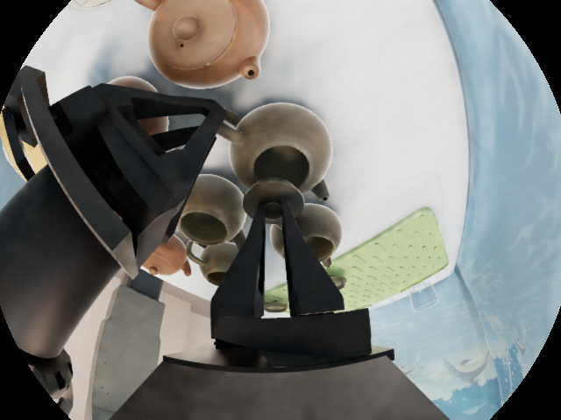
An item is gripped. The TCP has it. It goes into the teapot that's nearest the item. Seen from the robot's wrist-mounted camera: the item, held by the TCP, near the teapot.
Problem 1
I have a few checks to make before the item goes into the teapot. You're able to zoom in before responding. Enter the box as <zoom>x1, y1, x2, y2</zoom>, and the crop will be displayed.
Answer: <zoom>220, 120, 370, 270</zoom>
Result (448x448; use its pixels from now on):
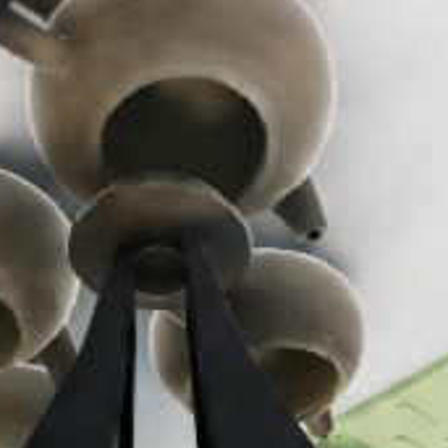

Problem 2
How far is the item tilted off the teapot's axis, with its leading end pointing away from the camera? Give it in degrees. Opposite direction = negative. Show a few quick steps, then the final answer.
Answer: If it were straight, the item would be seen about 41° from end-on
It's seen about 46° from end-on
Its tail end leans 46 - 41 = 5° away from the camera, so its leading end points towards the camera
Answer: -5

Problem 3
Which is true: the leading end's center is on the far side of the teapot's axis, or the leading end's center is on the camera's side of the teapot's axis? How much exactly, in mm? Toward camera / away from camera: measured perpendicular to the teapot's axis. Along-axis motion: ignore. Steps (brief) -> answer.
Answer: Leading end at (158, 224), teapot at (183, 151)
Gap along the axis ≈ 3.1 mm
Pushed straight in, it lands at (158, 216)
Its miss has a component of 64.5 px away from the camera
Scale that way ≈ 3.27 px/mm
Offset = 64.5 / 3.27 = 19.7 mm
Answer: 19.7 mm to the far side

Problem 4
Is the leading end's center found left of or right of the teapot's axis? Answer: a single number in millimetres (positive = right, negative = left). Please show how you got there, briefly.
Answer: Leading end at (158, 224), teapot at (183, 151)
Gap along the axis ≈ 3.1 mm
Pushed straight in, it lands at (158, 216)
Its miss has a component of 25.5 px left
Scale that way ≈ 4.12 px/mm
Offset = 25.5 / 4.12 = 6.2 mm
Answer: -6.2
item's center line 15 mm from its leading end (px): (159, 270)
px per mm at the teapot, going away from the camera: 3.5
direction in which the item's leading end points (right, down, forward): [-0.03, -0.76, 0.65]
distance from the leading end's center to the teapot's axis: 20.7 mm
